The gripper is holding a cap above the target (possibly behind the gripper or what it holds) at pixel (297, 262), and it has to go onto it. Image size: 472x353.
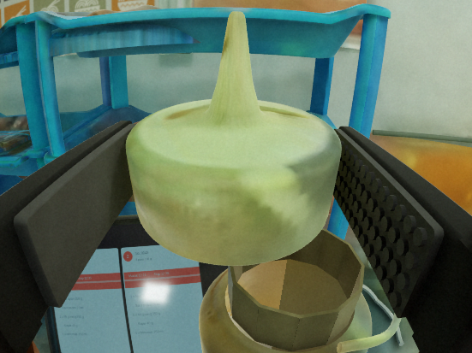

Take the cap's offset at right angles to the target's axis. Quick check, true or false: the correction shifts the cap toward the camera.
False
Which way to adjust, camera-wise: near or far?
Far.
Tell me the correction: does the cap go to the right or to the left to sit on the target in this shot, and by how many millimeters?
To the right, 26 millimeters
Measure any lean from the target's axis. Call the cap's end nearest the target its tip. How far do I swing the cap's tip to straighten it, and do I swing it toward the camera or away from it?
3.2°, toward the camera
